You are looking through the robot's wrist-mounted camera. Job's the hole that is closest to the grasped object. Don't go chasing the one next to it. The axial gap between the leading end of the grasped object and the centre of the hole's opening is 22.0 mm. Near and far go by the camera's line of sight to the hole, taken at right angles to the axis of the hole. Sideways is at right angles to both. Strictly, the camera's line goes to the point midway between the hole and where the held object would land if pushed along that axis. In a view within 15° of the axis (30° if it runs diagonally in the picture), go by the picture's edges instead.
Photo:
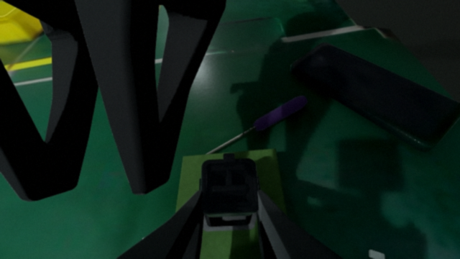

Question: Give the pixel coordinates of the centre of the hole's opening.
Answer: [228, 204]
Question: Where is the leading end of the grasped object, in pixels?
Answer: [228, 194]
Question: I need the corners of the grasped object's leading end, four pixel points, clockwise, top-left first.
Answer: [206, 174], [248, 173], [252, 215], [206, 217]
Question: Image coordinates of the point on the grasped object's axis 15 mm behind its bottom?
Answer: [229, 187]
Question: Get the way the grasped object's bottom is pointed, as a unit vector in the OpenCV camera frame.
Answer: [-0.03, 0.50, 0.86]
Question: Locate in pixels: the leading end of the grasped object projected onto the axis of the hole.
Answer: [223, 193]
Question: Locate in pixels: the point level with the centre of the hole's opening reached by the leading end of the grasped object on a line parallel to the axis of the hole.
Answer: [233, 204]
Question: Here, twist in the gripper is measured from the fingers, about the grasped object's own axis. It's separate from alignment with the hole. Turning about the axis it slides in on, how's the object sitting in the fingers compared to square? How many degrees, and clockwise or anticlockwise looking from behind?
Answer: 2 degrees anticlockwise
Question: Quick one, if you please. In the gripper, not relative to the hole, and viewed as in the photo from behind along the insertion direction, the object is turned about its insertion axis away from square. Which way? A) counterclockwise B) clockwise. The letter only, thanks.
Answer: A
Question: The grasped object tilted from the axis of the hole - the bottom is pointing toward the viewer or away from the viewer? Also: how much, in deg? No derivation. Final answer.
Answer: 10° away
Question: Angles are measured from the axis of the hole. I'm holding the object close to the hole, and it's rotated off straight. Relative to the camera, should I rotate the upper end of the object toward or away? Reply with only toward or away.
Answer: away
